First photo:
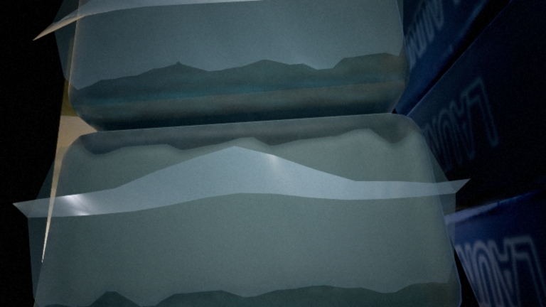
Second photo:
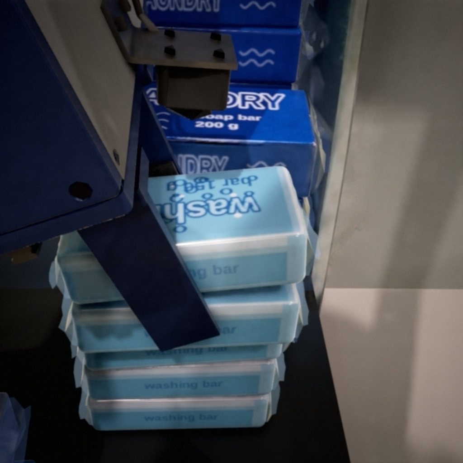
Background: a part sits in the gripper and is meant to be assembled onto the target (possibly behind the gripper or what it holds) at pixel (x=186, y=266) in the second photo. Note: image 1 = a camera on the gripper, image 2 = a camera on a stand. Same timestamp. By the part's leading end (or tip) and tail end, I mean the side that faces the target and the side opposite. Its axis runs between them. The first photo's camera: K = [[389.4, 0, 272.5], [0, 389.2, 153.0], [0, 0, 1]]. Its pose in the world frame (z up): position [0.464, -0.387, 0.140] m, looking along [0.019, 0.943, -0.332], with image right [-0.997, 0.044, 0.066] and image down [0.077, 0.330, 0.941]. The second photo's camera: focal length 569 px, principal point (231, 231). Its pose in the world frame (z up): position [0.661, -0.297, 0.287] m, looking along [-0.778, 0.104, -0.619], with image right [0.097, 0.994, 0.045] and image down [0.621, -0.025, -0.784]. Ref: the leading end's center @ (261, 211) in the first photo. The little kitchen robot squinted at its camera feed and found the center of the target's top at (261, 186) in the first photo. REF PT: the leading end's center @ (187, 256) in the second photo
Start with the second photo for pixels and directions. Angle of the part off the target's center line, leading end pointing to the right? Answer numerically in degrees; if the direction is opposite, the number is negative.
6

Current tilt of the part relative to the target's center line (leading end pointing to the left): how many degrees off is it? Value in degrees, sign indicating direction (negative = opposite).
-6

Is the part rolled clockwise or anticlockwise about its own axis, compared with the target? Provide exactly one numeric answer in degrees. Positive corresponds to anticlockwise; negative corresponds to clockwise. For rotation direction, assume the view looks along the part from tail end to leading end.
-1

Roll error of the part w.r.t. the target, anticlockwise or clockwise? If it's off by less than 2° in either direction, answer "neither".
neither

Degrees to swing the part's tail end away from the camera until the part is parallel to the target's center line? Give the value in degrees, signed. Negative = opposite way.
1

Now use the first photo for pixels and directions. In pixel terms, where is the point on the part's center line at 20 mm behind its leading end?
(265, 296)

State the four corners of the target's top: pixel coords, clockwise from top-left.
(67, 116), (410, 89), (336, 213), (205, 223)

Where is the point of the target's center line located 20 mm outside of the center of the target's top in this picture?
(266, 269)

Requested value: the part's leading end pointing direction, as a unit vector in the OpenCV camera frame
[-0.05, -0.91, 0.42]

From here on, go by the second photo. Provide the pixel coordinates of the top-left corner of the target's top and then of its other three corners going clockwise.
(84, 235), (280, 230), (299, 300), (72, 309)

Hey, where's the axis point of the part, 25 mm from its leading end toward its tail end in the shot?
(181, 211)

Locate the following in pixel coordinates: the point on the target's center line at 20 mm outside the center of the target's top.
(186, 231)

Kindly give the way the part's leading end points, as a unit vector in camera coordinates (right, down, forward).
[0.05, 0.77, 0.63]

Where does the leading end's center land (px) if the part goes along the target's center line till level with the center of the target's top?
(187, 266)

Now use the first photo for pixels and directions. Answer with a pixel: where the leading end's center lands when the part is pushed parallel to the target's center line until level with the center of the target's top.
(260, 187)

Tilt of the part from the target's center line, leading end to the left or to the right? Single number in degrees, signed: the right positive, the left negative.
1
